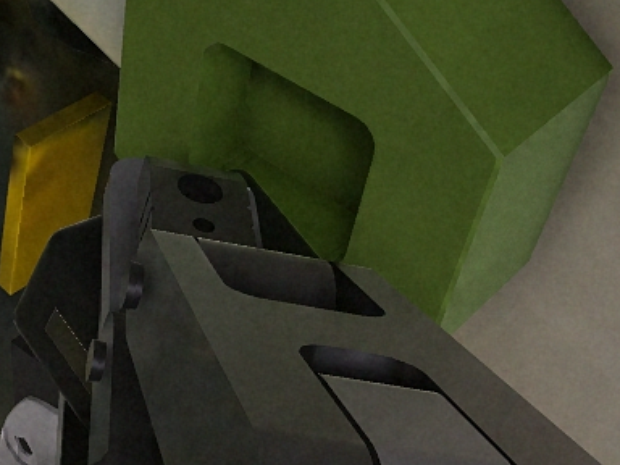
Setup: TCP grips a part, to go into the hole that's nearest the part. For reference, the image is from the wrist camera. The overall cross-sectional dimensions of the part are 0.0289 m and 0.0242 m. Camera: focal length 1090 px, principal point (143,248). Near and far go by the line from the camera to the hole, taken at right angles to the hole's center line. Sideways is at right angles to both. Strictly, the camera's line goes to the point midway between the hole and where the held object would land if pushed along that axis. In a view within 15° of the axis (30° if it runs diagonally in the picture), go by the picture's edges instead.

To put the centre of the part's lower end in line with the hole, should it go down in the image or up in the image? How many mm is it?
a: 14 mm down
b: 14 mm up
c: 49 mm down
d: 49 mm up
b
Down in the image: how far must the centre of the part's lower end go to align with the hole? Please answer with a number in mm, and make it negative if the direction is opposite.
-14
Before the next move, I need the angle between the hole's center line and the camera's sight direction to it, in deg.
46.9 degrees
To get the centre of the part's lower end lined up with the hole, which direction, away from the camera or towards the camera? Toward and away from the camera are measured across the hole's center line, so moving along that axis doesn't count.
Towards
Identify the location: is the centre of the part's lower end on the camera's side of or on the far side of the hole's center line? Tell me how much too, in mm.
Far side, 9 mm
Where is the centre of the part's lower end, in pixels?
(267,264)
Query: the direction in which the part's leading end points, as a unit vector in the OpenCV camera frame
[0.74, -0.29, 0.61]
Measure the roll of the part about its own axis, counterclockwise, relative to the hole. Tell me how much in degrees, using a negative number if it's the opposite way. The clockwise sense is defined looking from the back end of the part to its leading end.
-16.4
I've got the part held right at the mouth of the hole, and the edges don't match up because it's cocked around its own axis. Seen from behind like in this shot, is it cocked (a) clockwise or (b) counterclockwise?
a
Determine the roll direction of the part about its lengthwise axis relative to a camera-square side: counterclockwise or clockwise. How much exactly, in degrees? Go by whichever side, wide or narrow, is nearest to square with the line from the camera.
Counterclockwise, 21.1 degrees
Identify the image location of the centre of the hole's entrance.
(273,155)
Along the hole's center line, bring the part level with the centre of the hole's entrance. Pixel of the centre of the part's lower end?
(292,246)
